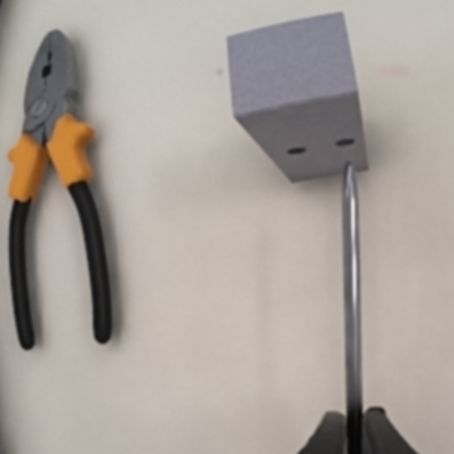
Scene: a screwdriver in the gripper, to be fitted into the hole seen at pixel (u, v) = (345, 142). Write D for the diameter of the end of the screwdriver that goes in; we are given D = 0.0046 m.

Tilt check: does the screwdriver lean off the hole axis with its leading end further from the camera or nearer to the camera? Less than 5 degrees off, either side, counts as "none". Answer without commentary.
none
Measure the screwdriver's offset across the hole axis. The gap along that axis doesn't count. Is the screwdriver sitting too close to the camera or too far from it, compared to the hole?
Too close
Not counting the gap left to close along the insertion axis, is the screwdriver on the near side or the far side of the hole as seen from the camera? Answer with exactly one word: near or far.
near
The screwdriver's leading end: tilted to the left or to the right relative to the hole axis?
Right
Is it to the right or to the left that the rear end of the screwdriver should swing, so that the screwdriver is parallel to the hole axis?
Right
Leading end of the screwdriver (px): (349, 161)
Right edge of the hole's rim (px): (355, 140)
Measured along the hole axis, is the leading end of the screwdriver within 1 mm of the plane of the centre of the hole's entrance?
No
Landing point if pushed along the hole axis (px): (344, 131)
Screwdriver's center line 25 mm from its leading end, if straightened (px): (362, 250)
